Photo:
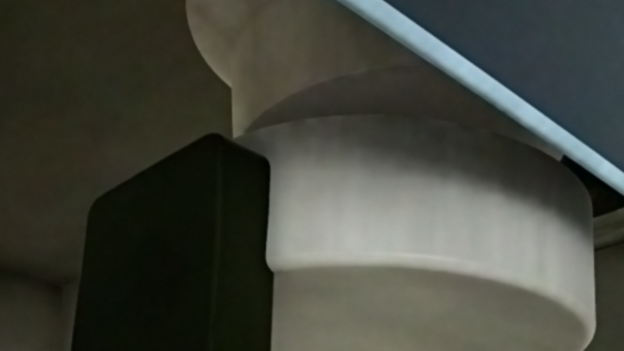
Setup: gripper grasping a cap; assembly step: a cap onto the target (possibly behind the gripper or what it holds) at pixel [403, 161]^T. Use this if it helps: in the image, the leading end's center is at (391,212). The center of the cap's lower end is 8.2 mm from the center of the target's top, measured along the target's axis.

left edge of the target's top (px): (234,177)
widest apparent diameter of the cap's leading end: 406 px
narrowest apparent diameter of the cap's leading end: 166 px
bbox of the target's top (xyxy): [236, 66, 568, 232]
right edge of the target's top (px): (568,145)
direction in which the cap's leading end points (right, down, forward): [0.02, -0.93, 0.38]
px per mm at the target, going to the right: 8.1
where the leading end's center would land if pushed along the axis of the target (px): (385,151)
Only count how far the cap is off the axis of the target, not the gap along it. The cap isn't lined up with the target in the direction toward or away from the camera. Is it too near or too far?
Too near
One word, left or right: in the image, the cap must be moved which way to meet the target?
right
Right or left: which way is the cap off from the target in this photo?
It's off to the left.
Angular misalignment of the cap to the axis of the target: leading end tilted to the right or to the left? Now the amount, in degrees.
right, 7 degrees
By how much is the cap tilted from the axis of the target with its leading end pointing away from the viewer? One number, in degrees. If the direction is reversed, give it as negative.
-2
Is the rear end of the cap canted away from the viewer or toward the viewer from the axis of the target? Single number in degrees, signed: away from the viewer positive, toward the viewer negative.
2
